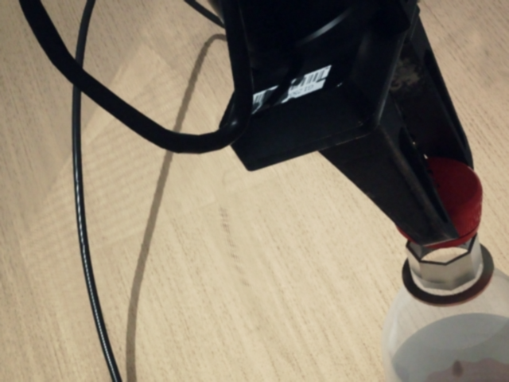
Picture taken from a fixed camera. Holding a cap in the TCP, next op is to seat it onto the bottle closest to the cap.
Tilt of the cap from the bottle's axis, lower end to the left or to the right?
Left
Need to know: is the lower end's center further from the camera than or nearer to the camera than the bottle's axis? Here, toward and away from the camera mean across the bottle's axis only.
Further
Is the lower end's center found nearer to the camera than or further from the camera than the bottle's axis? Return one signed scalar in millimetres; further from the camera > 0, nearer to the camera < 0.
5.9
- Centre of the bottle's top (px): (441, 239)
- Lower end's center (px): (436, 217)
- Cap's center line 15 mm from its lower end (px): (439, 186)
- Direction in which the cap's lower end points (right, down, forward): [0.02, 0.73, 0.69]
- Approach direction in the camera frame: [0.23, 0.71, 0.67]
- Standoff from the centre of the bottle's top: 5.1 mm
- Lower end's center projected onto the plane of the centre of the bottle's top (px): (438, 227)
